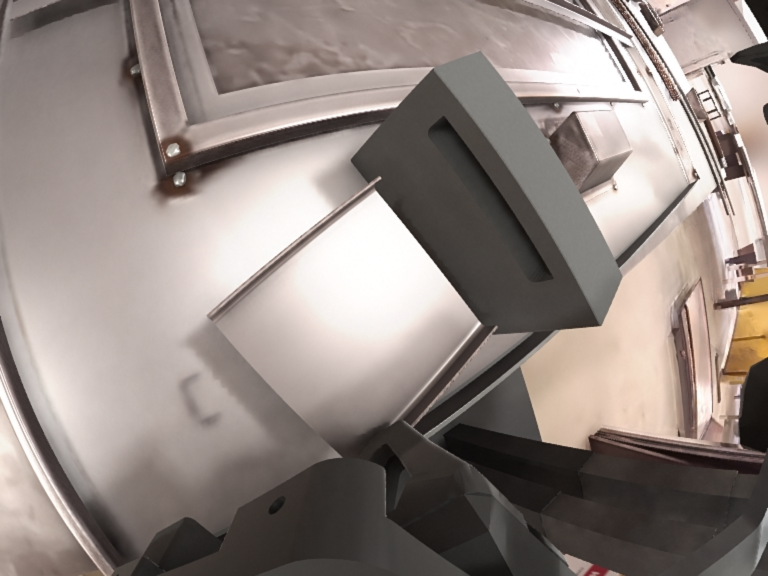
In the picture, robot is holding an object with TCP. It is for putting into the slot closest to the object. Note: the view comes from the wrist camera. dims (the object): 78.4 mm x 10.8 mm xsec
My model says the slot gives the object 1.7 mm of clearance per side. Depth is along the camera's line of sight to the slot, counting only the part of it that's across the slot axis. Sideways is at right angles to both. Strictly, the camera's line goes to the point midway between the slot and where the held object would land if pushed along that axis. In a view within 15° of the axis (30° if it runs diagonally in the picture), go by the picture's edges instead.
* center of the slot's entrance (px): (492, 204)
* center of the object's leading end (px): (436, 257)
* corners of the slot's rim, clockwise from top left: (424, 132), (443, 115), (554, 278), (530, 283)
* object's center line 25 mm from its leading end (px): (394, 297)
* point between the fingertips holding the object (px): (393, 434)
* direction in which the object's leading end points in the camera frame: [0.68, -0.64, 0.36]
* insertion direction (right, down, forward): [0.66, -0.62, 0.43]
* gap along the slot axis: 28.4 mm
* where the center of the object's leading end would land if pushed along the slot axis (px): (472, 220)
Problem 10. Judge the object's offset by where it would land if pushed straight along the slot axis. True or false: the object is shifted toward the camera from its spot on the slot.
False
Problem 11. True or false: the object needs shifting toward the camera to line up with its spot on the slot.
True
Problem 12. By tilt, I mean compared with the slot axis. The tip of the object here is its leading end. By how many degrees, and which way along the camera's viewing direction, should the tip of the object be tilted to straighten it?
4° away from the camera
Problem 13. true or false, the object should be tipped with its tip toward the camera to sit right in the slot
false
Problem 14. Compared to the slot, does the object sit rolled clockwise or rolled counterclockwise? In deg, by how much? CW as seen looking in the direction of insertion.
2° counterclockwise
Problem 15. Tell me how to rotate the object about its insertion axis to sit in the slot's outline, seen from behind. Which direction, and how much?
Clockwise, 2 degrees
